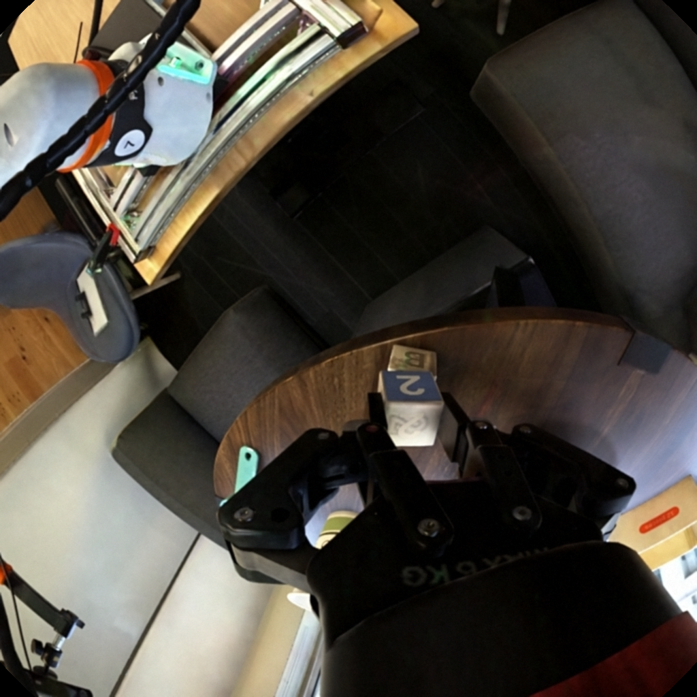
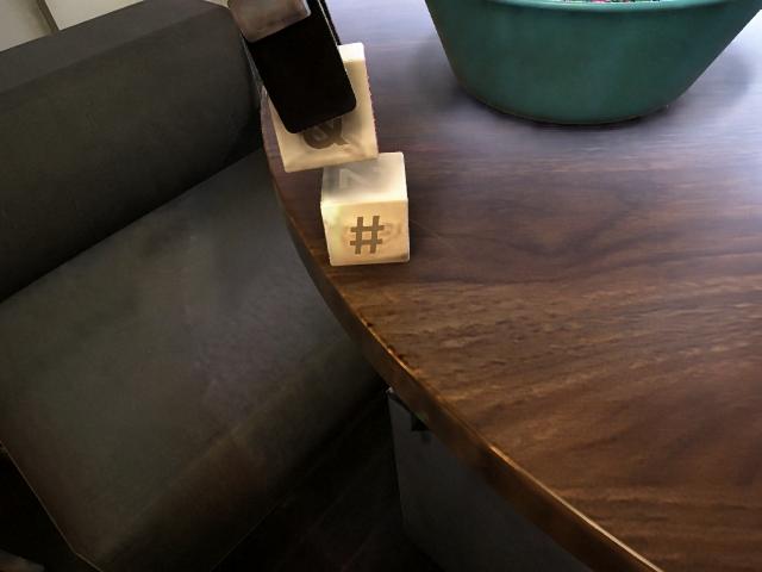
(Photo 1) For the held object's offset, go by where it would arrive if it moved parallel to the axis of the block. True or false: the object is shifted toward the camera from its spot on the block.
True
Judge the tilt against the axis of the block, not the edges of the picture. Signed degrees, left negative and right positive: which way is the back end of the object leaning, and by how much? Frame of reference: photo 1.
+13°
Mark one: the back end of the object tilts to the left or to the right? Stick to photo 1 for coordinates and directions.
right
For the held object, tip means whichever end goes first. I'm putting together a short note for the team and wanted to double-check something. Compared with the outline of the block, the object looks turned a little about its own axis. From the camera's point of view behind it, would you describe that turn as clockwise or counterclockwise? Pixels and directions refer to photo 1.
Counterclockwise
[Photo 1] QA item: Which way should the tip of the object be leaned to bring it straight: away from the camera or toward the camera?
The tip should be leaned 3° toward the camera.
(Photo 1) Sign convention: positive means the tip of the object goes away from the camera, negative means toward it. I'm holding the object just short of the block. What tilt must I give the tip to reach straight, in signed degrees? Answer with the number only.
-3
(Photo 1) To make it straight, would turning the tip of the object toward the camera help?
Yes
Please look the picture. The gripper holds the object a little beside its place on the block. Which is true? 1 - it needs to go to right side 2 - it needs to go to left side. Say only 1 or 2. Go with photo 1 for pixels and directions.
1
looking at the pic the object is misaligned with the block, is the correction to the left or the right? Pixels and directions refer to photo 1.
to the right
